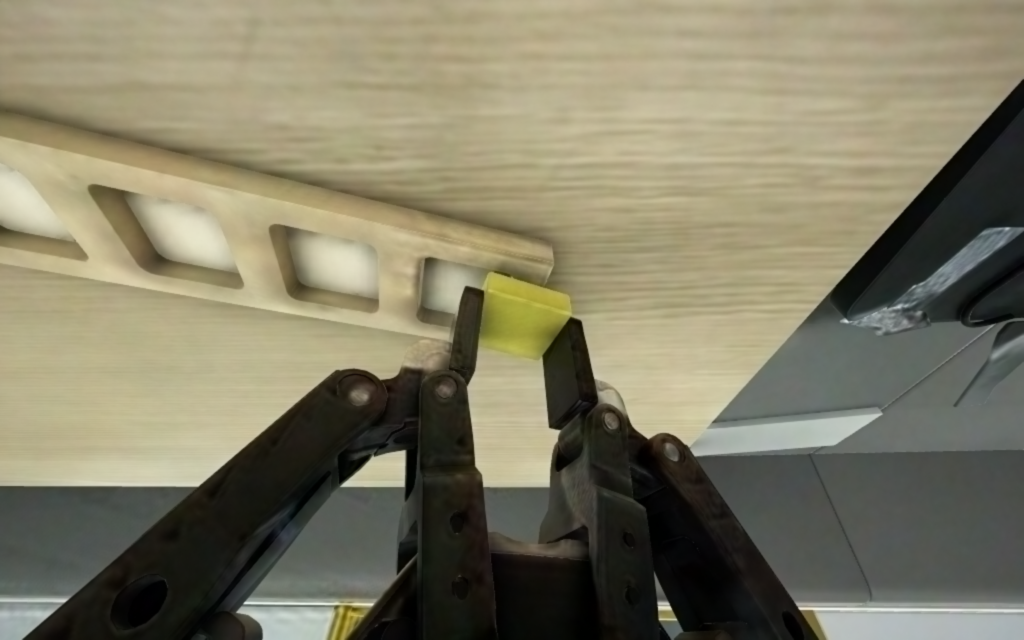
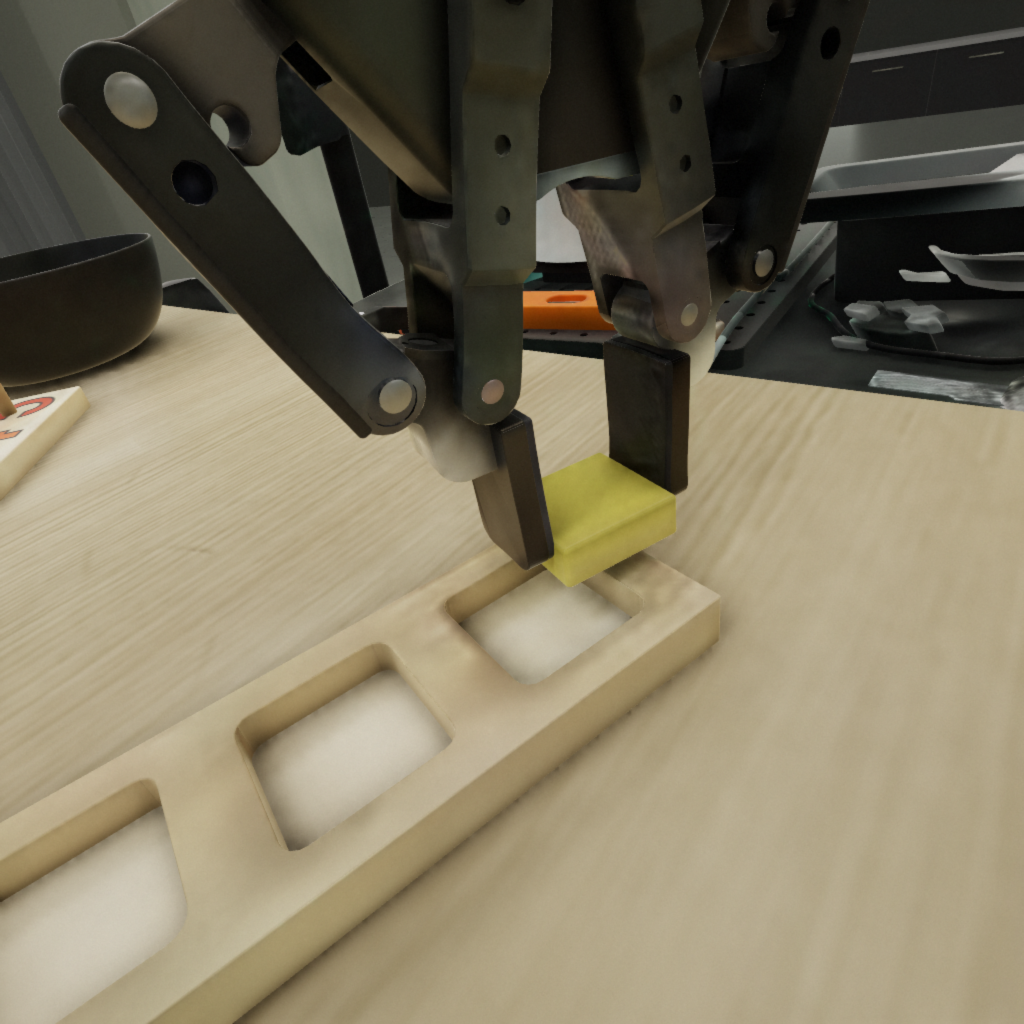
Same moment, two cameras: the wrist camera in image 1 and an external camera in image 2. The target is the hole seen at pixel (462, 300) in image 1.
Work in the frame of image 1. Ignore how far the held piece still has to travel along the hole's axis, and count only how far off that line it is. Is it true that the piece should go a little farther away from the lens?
Yes
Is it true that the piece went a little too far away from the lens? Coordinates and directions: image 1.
No
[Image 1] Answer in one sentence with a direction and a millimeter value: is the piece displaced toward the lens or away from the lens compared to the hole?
It is displaced 3 mm toward the lens.
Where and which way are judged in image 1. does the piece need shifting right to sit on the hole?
no
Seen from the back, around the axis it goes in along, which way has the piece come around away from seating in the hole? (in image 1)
Clockwise
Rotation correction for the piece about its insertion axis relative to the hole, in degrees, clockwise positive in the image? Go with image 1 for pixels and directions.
-6
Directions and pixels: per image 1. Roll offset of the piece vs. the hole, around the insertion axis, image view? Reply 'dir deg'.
cw 6
